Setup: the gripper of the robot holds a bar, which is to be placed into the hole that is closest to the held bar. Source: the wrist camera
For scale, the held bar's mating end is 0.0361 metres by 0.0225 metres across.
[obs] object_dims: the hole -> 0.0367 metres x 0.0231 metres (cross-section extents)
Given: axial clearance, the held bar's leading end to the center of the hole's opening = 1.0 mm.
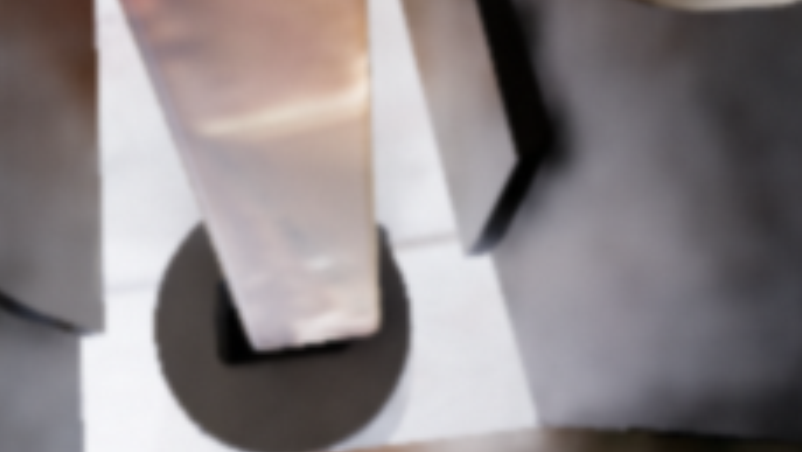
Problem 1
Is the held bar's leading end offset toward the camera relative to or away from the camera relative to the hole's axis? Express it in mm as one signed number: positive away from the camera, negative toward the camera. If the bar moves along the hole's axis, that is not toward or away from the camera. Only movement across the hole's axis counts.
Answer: 0.9

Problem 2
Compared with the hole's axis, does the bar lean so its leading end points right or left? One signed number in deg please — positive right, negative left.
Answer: -1.2

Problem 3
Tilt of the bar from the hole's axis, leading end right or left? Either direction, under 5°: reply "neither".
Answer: neither

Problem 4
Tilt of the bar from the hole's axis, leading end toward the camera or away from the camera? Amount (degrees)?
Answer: 1.1° away

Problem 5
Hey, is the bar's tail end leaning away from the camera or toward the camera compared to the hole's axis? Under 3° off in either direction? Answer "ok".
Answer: ok
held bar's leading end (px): (309, 300)
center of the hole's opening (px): (280, 315)
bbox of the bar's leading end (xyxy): [240, 250, 382, 352]
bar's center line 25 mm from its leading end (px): (303, 271)
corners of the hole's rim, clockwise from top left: (211, 281), (339, 264), (352, 350), (218, 367)
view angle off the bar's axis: 16.2°
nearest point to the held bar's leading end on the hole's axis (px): (279, 313)
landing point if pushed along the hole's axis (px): (309, 301)
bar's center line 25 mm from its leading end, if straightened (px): (301, 270)
